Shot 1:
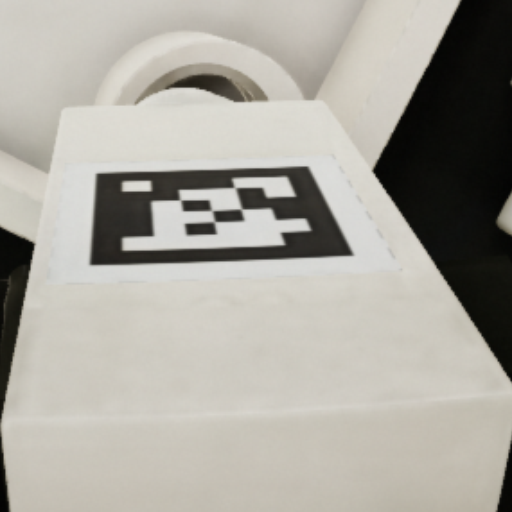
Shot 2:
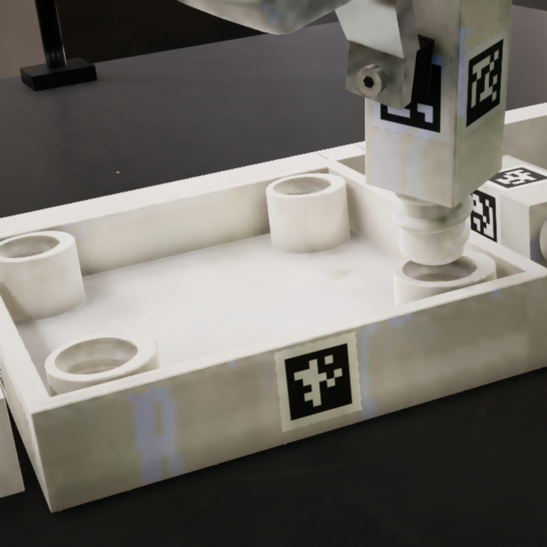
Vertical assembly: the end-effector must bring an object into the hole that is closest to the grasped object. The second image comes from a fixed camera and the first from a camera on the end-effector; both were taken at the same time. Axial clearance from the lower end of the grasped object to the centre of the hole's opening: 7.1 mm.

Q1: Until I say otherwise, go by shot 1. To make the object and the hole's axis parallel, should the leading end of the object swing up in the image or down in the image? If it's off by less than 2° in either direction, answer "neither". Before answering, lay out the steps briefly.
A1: Leading end at (182, 153)
50 mm back along its center line: (212, 324)
If it were straight, that would be at (266, 247)
The difference has a component of 78.0 px down in the image
At about 10.04 px/mm, that's 78.0 / 10.04 = 7.8 mm
Its rear end leans asin(7.8 / 50) = 9° that way, so its leading end points up in the image
Answer: down
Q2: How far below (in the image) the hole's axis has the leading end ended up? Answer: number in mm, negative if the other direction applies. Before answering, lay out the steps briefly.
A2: Leading end at (182, 153), hole at (204, 141)
Gap along the axis ≈ 7.1 mm
Pushed straight in, it lands at (175, 144)
Its miss has a component of 2.3 px down in the image
Scale that way ≈ 6.59 px/mm
Offset = 2.3 / 6.59 = 0.3 mm
Answer: 0.3
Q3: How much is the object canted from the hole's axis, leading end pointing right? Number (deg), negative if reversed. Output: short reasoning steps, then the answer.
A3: Leading end at (182, 153)
50 mm back along its center line: (212, 324)
If it were straight, that would be at (266, 247)
The difference has a component of 48.9 px left
At about 10.39 px/mm, that's 48.9 / 10.39 = 4.7 mm
Its rear end leans asin(4.7 / 50) = 5° that way, so its leading end points right
Answer: 5
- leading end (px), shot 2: (431, 250)
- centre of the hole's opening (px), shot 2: (439, 266)
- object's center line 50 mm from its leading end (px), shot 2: (436, 101)
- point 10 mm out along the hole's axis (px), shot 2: (438, 237)
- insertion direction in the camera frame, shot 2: [0.11, 0.93, 0.36]
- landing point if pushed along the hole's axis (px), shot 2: (433, 271)
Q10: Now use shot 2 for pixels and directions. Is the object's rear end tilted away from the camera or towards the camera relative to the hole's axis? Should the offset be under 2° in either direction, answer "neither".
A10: towards
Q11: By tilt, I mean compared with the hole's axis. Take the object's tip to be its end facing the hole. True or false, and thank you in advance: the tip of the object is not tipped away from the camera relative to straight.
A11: False
